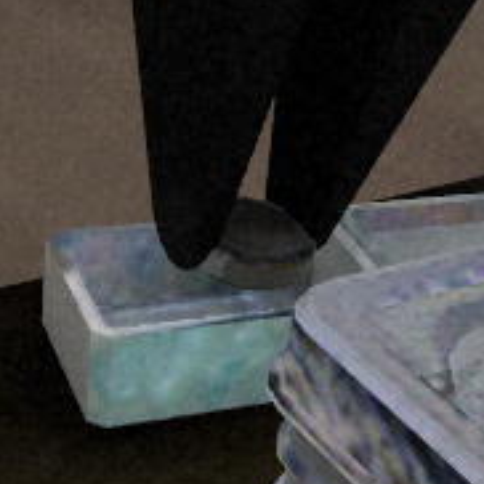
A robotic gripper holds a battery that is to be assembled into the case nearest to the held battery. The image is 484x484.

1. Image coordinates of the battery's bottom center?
[242, 258]
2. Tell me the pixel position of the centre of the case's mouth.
[223, 266]
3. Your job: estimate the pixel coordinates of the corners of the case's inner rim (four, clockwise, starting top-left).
[59, 237], [318, 214], [387, 295], [107, 330]
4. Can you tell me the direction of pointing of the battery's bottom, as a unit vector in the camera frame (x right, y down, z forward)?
[-0.30, 0.86, 0.42]
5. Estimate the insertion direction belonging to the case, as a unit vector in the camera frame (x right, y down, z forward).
[-0.15, 0.90, 0.42]
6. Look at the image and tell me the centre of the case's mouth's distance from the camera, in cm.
11.9 cm
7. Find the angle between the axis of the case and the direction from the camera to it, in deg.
61°
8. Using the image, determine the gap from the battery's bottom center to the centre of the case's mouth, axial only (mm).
1.9 mm
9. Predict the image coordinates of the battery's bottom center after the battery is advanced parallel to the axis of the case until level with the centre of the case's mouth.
[240, 277]
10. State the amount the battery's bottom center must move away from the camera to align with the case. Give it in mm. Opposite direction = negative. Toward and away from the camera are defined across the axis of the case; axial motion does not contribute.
1.6
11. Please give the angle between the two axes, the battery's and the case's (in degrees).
8°
